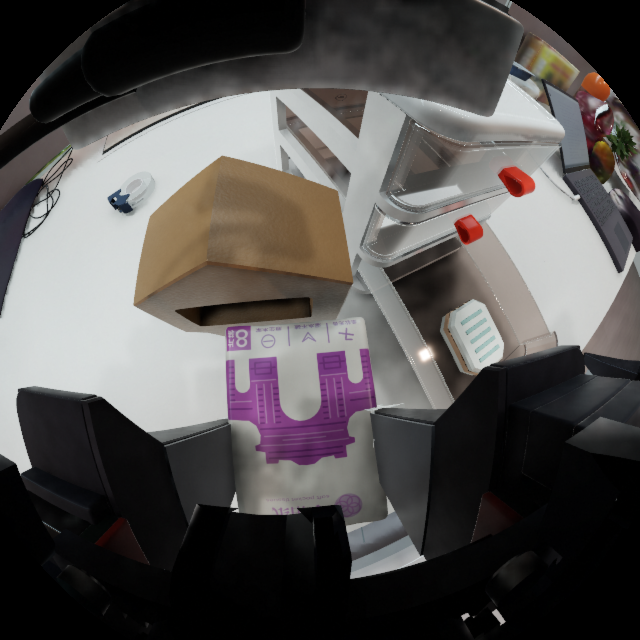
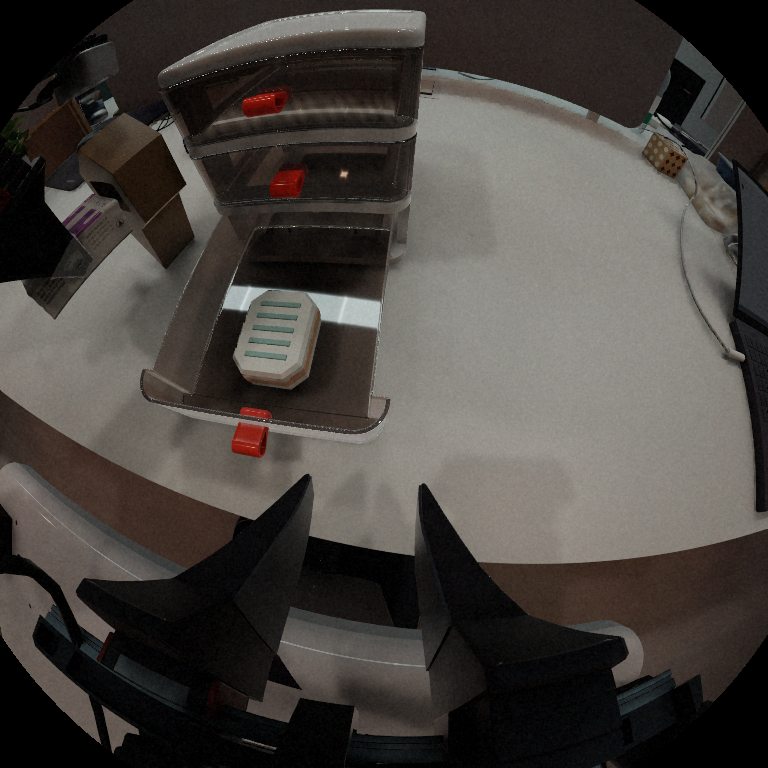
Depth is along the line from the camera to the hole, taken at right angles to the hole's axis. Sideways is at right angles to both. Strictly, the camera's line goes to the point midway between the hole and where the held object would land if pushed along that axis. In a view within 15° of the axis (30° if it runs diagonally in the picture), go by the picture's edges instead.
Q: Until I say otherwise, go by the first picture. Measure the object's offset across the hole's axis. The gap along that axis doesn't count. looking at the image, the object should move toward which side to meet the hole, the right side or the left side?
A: the left side
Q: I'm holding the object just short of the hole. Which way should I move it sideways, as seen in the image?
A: Left.
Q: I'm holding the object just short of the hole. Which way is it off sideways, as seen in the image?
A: Right.
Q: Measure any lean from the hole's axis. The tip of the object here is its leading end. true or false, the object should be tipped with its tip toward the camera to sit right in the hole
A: true
